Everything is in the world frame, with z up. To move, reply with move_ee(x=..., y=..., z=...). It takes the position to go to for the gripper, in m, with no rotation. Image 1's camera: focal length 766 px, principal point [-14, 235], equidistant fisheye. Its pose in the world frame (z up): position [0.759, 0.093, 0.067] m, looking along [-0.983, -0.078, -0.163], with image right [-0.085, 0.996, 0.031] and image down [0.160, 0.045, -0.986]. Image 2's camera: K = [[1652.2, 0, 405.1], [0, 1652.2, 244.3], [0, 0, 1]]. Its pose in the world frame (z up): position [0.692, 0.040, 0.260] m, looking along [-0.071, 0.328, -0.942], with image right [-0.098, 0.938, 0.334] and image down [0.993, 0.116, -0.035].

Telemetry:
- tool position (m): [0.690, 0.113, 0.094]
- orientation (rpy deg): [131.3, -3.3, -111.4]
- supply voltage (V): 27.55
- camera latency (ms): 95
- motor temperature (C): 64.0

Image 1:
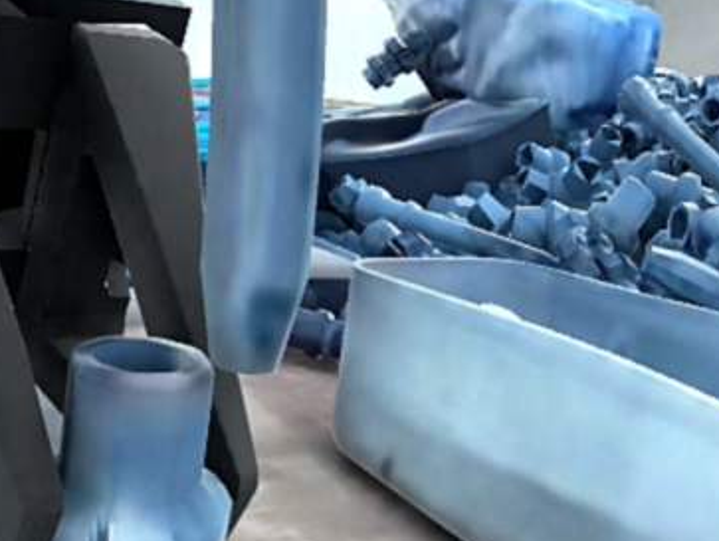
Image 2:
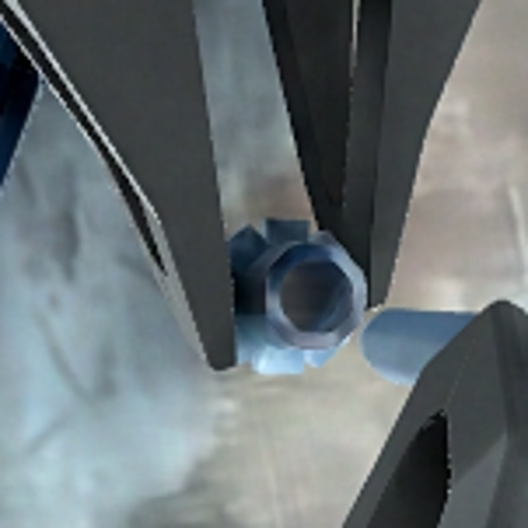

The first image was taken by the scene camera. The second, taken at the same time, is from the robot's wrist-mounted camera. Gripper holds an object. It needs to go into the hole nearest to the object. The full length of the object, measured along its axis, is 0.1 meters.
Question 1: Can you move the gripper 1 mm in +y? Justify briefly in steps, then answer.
Now at [0.690, 0.113, 0.094]
Move by [0.000, 0.001, 0.000]
x: 0.690 + 0.000 = 0.690
y: 0.113 + 0.001 = 0.114
z: 0.094 + 0.000 = 0.094
Answer: move_ee(x=0.690, y=0.114, z=0.094)
